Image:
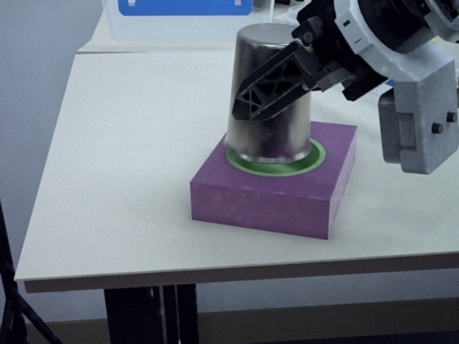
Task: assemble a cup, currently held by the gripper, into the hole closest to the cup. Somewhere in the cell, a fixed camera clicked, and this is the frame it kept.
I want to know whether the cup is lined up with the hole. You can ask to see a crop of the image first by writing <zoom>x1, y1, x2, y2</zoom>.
<zoom>140, 10, 350, 220</zoom>
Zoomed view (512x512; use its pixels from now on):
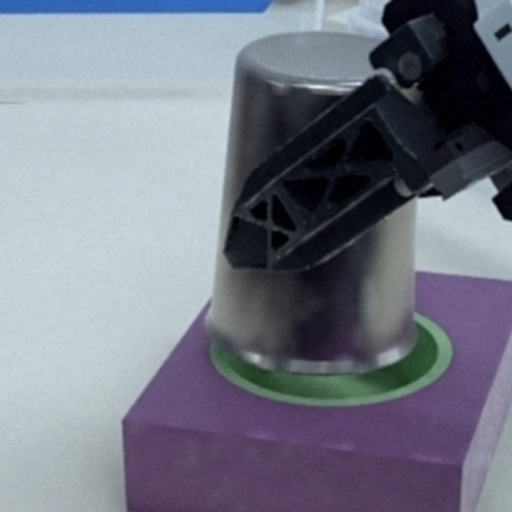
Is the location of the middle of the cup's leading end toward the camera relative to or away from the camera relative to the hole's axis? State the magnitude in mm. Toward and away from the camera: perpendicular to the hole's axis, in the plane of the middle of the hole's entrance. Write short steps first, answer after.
Lower end at (310, 327), hole at (330, 347)
Gap along the axis ≈ 5.9 mm
Pushed straight in, it lands at (310, 346)
Its miss has a component of 1.2 px away from the camera
Scale that way ≈ 1.6 px/mm
Offset = 1.2 / 1.6 = 0.7 mm
So: away, 0.7 mm
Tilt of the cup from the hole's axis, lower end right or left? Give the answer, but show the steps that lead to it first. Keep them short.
Lower end at (310, 327)
50 mm back along its center line: (322, 158)
If it were straight, that would be at (311, 159)
The difference has a component of 10.8 px right
At about 3.75 px/mm, that's 10.8 / 3.75 = 2.9 mm
Its top leans asin(2.9 / 50) = 3° that way, so its lower end points left
So: left
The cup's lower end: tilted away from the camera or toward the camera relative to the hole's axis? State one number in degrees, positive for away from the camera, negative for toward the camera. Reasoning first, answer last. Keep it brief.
If it were straight, the cup would be seen about 64° from end-on
It's seen about 65° from end-on
Its top leans 65 - 64 = 1° away from the camera, so its lower end points toward the camera
So: -1
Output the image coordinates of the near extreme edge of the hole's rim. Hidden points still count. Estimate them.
(330, 399)
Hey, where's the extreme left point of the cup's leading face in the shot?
(204, 321)
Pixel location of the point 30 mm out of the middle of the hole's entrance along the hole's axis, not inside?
(331, 249)
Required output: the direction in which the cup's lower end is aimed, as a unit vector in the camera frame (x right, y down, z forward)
[-0.04, 0.88, 0.47]
